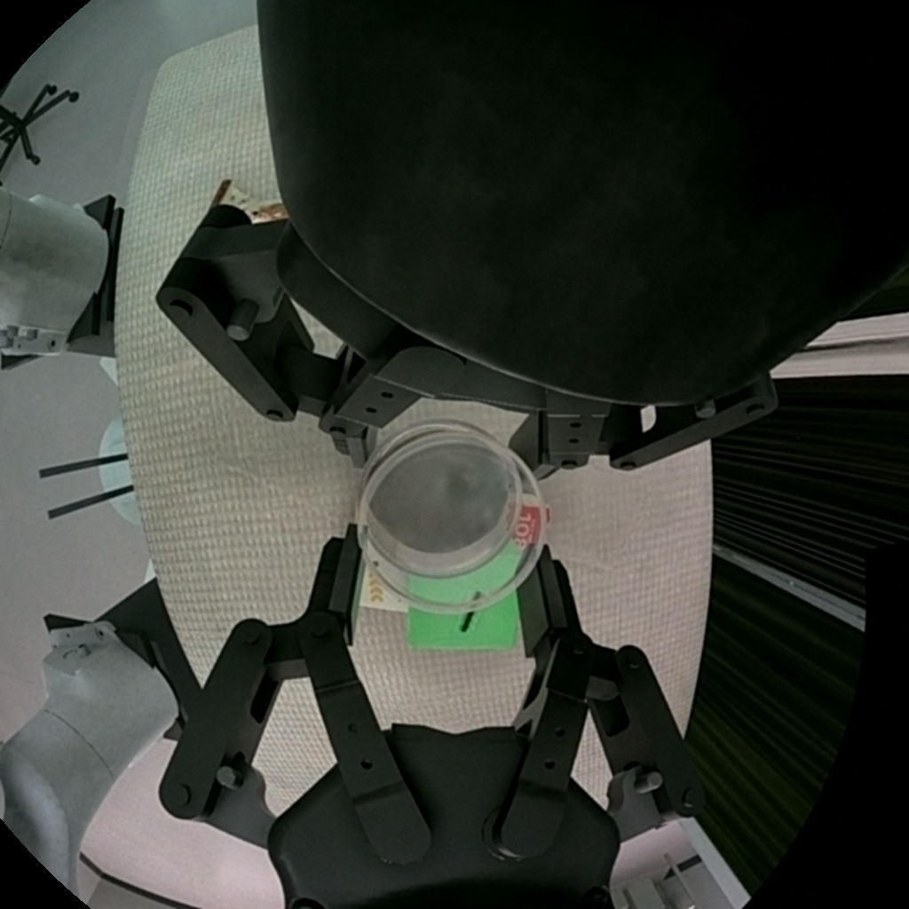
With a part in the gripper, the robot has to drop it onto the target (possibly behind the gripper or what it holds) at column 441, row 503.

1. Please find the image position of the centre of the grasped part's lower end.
x=452, y=524

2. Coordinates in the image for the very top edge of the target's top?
x=440, y=417

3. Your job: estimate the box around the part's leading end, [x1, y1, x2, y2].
[358, 430, 542, 606]

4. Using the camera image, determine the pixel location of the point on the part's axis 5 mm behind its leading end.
x=454, y=529

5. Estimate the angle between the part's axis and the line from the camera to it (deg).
20 degrees

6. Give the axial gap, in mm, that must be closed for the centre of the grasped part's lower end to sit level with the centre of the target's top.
Unclear when looking along the axis: probably 2 to 17 mm. A side view would help.

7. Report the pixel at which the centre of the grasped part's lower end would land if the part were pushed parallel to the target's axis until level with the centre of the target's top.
x=450, y=519

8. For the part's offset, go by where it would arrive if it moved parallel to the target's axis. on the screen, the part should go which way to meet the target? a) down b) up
b

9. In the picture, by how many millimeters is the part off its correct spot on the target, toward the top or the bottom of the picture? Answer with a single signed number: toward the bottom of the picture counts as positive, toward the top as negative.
+5.9 mm

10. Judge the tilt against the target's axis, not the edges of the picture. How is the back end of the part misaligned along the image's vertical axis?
Tilted down

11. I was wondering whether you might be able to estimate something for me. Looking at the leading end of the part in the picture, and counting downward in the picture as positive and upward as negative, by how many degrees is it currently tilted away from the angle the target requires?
-3°

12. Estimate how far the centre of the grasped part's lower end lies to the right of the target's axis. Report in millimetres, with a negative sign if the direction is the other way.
3.4

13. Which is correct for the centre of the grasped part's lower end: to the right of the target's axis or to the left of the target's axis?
Right
